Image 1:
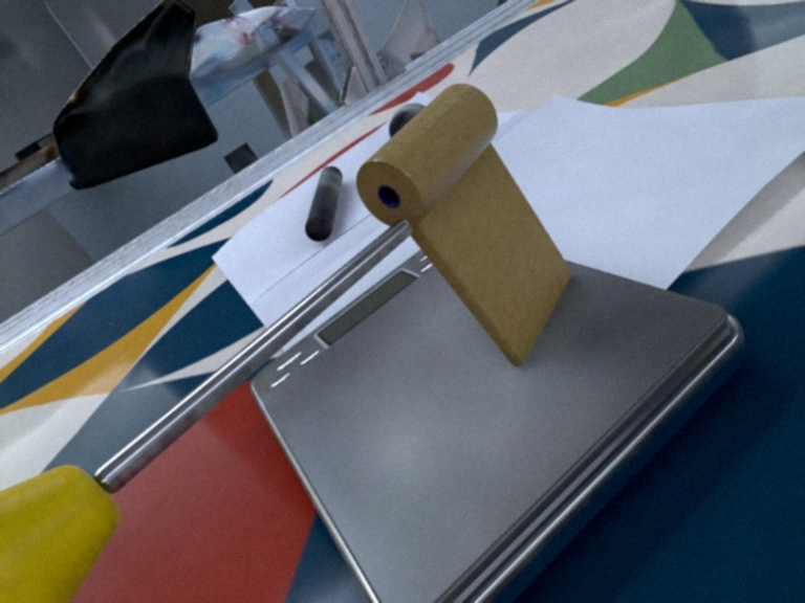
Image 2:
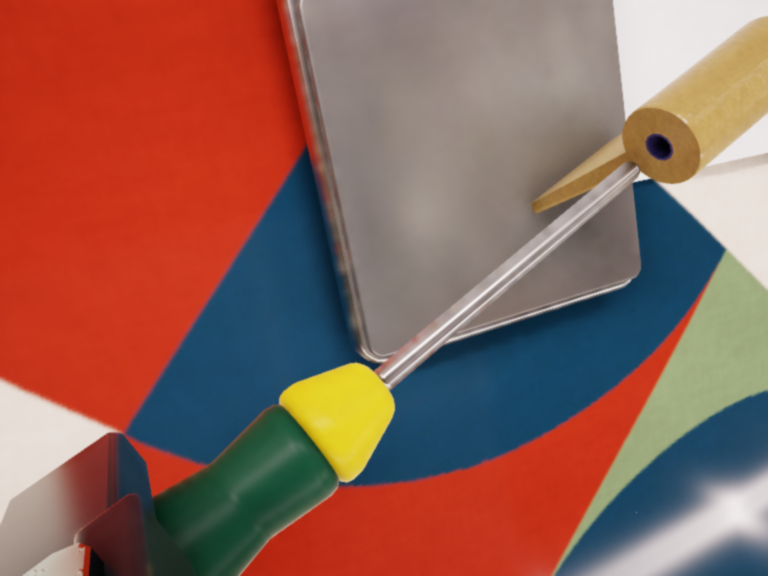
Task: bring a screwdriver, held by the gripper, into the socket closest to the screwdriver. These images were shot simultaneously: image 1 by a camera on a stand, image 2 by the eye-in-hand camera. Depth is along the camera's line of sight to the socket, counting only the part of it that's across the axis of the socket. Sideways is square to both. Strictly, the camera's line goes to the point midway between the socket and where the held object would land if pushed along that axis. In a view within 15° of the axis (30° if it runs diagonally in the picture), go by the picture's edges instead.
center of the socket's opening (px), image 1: x=388, y=196
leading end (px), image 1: x=406, y=225
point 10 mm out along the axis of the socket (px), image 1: x=363, y=222
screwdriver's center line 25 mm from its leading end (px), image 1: x=332, y=288
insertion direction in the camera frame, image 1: [0.52, -0.66, 0.54]
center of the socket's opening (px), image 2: x=659, y=147
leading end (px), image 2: x=633, y=168
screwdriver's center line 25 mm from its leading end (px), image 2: x=560, y=229
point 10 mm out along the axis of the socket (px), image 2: x=627, y=173
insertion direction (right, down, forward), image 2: [0.77, -0.59, 0.23]
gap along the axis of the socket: 2 mm
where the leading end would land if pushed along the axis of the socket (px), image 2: x=639, y=163
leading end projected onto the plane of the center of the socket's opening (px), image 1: x=411, y=220
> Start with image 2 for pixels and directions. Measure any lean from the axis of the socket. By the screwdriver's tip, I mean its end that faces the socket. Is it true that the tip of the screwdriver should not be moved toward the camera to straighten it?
No
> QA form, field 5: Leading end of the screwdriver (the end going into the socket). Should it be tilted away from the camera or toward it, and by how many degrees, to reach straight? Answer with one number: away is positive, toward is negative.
-6°
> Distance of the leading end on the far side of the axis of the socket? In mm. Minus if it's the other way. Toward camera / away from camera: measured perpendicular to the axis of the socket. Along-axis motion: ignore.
7
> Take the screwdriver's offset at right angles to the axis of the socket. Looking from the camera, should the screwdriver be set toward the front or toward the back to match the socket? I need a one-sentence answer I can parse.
It should be set toward the front.
